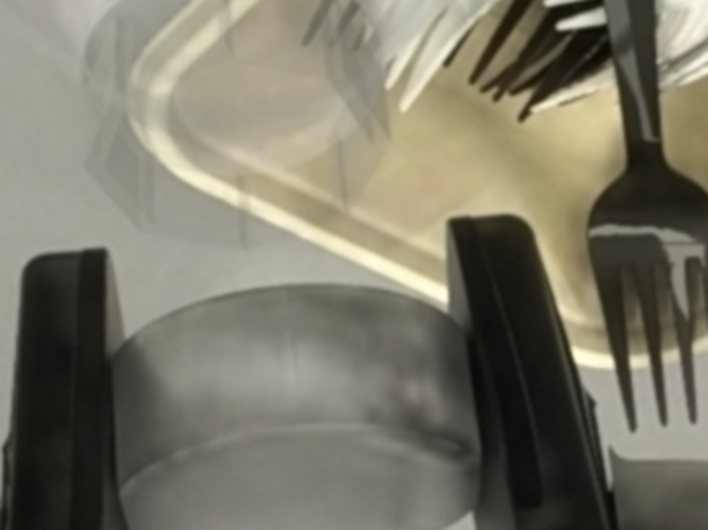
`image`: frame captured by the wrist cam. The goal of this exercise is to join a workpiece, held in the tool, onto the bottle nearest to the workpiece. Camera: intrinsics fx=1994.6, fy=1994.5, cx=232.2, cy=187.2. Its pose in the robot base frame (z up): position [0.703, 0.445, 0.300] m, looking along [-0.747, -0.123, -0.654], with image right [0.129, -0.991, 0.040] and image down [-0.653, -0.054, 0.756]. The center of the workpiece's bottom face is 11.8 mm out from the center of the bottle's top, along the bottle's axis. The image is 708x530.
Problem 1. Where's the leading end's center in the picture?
(287, 365)
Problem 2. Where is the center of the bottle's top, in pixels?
(236, 155)
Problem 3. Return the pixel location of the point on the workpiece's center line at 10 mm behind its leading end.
(298, 481)
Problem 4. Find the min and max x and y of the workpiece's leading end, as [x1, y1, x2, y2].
[101, 276, 472, 440]
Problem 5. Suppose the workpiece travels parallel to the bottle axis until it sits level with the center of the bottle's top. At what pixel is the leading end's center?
(279, 250)
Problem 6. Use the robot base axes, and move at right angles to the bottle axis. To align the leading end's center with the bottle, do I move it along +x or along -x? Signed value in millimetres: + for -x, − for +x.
-12
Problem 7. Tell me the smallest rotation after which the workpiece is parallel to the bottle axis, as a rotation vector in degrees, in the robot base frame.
[-3, 10, 0]
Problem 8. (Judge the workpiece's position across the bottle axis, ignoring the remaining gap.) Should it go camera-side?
Yes.
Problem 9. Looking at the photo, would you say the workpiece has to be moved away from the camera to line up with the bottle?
No
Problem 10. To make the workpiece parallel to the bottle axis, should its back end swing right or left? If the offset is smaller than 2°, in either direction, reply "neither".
neither
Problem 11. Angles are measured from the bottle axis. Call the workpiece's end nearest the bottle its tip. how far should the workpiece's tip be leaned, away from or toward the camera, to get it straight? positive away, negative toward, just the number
+10.1°
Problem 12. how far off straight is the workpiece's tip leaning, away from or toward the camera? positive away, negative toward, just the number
-10.1°
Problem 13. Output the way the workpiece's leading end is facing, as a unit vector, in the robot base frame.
[0.17, 0.06, -0.98]
